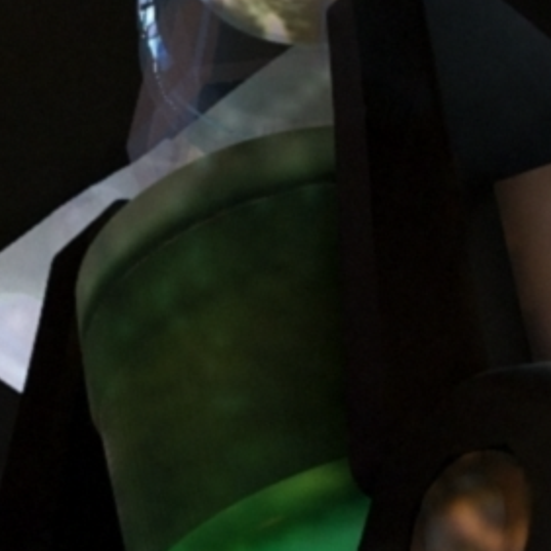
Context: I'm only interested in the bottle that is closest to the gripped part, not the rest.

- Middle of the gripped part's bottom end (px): [278, 258]
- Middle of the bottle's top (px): [283, 179]
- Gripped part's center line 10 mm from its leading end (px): [323, 403]
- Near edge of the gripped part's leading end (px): [302, 123]
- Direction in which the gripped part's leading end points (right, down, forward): [-0.23, -0.68, 0.69]

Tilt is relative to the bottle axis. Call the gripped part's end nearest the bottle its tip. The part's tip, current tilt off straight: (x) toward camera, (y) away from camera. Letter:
x

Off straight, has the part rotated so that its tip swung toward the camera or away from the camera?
Toward the camera

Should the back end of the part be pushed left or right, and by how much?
Left, 19°

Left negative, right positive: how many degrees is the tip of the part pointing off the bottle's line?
-19°

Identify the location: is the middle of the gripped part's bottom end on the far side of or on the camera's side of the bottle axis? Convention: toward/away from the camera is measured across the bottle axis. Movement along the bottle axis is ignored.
Far side
